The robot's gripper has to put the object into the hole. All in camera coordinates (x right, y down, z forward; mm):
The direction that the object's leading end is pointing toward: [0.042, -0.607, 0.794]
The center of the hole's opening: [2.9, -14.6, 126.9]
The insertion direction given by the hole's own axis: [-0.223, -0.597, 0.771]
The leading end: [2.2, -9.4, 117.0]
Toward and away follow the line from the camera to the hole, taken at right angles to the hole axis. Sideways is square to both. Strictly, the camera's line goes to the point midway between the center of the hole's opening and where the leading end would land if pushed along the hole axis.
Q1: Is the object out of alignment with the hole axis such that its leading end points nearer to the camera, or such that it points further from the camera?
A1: Further

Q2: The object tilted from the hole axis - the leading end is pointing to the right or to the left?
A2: Right

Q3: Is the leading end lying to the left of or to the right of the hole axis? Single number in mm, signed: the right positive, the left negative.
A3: -2.3

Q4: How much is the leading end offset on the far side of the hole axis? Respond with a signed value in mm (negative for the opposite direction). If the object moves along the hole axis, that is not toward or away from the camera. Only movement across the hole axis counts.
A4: -2.9
